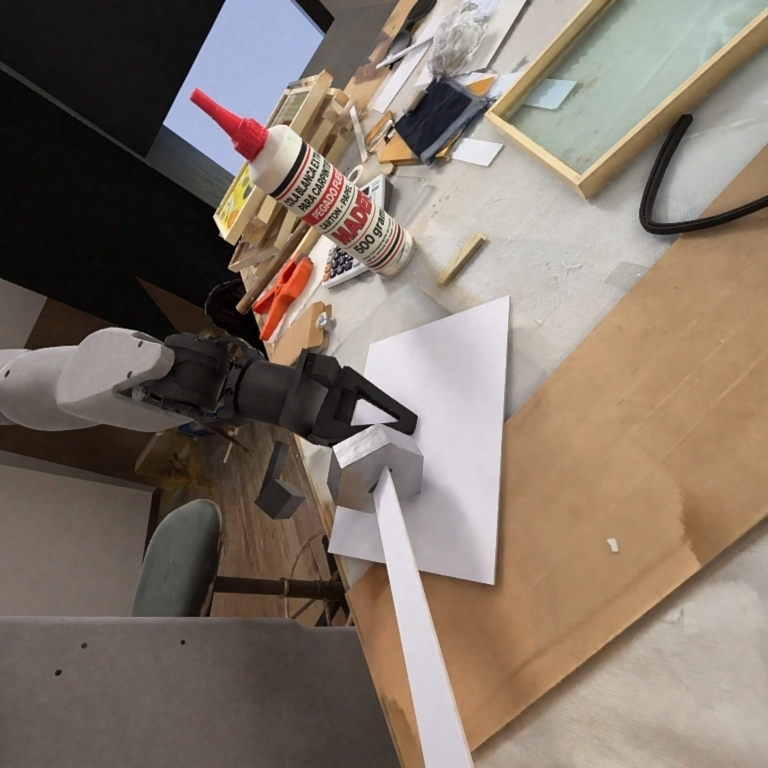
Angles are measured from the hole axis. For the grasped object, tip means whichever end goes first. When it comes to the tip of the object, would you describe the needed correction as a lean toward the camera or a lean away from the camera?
Toward
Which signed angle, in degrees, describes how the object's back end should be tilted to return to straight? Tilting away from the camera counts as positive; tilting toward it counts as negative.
+21°
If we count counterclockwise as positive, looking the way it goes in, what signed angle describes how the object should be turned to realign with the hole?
-15°
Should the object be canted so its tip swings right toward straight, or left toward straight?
Left
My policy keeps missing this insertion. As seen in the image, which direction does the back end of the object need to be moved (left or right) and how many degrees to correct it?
Right, 7 degrees
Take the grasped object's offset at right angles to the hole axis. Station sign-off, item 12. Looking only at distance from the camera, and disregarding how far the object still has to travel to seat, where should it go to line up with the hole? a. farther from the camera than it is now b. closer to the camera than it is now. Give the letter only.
a
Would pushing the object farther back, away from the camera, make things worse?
No
